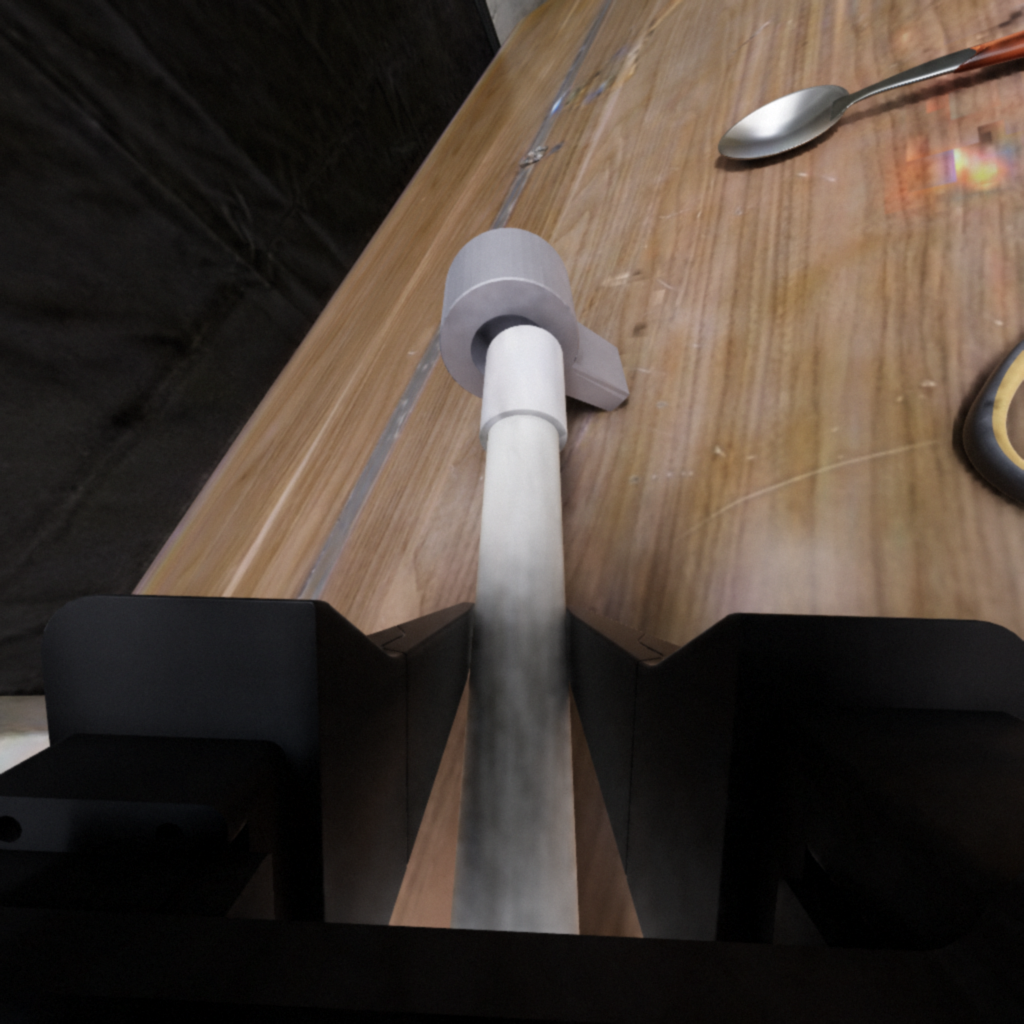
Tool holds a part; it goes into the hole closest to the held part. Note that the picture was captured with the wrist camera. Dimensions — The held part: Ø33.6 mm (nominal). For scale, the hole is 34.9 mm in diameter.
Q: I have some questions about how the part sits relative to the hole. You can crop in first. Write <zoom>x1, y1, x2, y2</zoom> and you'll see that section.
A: <zoom>300, 230, 780, 710</zoom>
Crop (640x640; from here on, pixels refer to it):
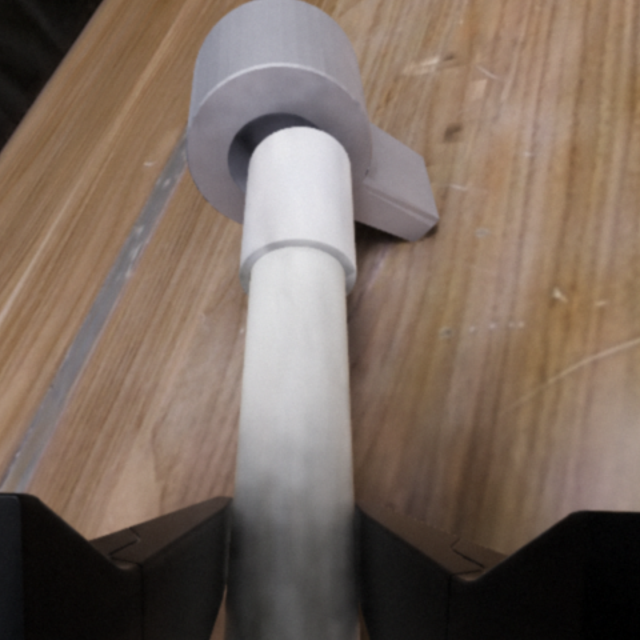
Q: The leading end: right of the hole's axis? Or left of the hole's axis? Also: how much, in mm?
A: Right, 6 mm
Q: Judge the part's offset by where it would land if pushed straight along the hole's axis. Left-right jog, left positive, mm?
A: 6 mm
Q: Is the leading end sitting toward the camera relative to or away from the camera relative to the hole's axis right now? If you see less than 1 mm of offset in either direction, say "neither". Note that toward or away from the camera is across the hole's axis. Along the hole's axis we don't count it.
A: neither
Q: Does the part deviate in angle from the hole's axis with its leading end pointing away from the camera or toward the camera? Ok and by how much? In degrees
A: Toward, 1 degree
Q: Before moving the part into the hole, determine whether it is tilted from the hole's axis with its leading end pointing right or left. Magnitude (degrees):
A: Right, 3 degrees
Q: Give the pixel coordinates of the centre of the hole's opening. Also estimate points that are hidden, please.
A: [279, 163]
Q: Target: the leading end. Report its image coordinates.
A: [299, 174]
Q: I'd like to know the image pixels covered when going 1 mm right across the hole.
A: 3.0
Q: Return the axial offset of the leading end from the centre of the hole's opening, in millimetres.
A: 6 mm
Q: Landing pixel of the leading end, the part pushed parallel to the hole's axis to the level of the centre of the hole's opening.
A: [298, 161]
